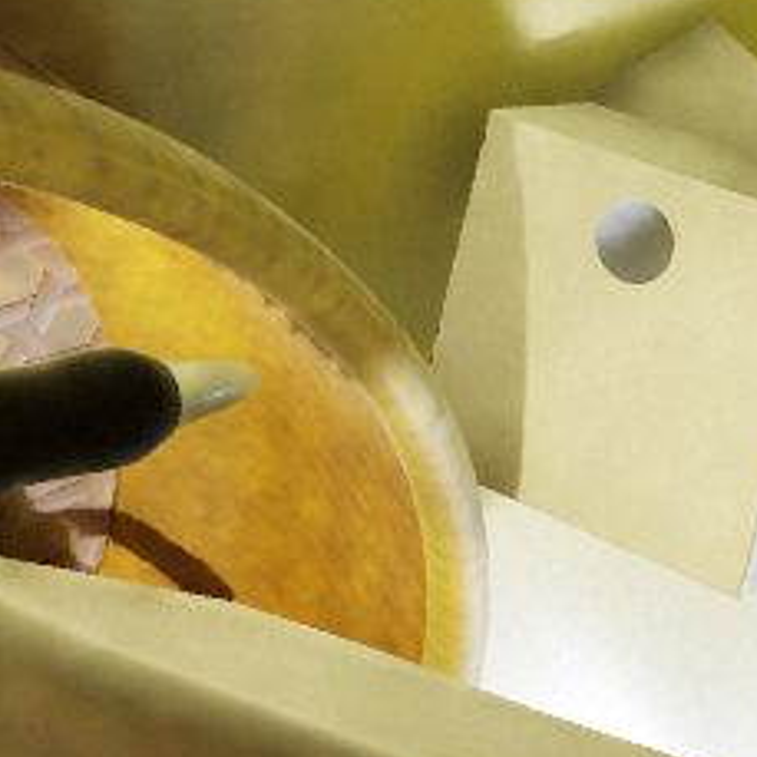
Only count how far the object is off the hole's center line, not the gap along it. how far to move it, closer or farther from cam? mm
farther, 0.9 mm
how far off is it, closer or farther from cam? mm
closer, 0.9 mm
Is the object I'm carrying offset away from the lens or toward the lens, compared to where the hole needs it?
It's offset toward the lens.
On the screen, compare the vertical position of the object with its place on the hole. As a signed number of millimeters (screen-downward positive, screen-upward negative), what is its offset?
+6.3 mm
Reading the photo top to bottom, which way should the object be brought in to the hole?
Toward the top
